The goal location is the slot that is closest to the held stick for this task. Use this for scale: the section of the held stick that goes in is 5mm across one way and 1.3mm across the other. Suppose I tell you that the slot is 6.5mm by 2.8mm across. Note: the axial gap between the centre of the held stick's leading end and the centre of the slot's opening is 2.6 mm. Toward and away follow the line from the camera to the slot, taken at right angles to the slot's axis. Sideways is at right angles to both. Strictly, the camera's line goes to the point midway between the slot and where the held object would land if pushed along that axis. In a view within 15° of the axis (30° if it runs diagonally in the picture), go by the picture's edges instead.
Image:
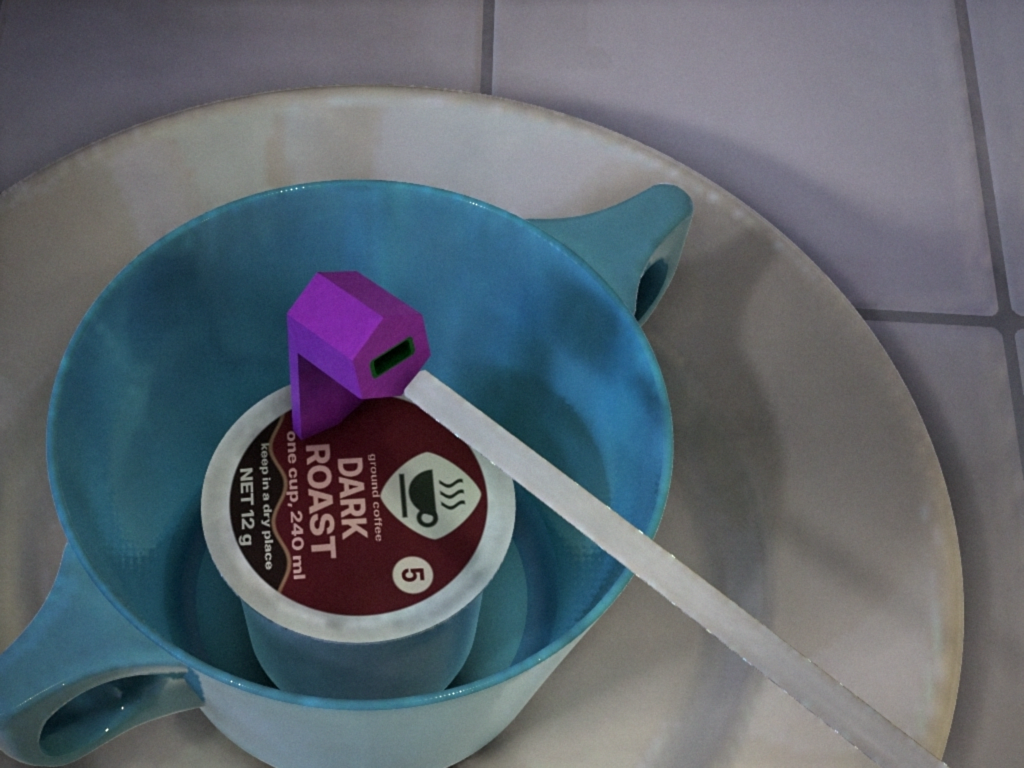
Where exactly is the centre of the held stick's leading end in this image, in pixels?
x=414, y=382

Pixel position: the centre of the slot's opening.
x=392, y=357

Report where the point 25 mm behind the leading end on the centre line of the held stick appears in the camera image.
x=521, y=465

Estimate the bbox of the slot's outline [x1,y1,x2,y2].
[373, 339, 411, 376]

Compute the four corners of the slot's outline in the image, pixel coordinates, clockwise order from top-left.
x=373, y=361, x=408, y=339, x=411, y=353, x=376, y=376

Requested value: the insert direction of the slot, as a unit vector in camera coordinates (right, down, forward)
[-0.64, -0.43, 0.63]

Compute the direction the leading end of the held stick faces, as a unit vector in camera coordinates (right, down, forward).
[-0.62, -0.46, 0.63]

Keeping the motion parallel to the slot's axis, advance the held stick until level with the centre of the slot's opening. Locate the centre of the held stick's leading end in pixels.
x=403, y=374

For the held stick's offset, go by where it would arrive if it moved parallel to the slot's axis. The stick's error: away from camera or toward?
Away from the camera.

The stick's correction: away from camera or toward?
Toward the camera.

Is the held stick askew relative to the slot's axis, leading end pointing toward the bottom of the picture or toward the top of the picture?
up

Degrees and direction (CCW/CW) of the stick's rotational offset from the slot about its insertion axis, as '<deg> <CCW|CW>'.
27 CCW

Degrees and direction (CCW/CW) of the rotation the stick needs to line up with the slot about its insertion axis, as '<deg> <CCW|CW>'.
27 CW

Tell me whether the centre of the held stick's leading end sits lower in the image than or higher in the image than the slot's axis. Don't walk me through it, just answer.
lower
